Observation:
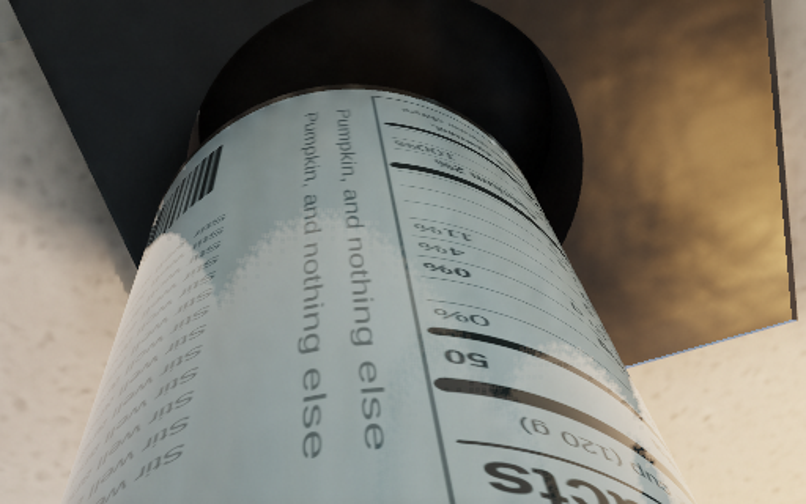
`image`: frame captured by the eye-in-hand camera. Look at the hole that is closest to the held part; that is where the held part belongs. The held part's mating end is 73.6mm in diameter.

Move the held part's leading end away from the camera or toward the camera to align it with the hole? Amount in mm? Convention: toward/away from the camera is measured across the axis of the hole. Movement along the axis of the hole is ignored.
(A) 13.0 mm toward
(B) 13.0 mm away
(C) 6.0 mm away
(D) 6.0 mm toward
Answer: A

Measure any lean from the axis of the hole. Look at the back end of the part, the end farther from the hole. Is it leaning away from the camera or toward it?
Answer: Toward it

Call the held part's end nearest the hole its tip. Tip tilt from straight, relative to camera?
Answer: 2° away from the camera.
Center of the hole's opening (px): (388, 186)
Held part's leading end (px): (351, 275)
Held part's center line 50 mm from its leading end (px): (365, 444)
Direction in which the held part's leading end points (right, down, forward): [-0.09, -0.45, 0.89]
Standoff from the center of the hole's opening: 8.8 mm
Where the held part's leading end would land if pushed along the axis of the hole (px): (348, 253)
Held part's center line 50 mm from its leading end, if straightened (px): (368, 451)
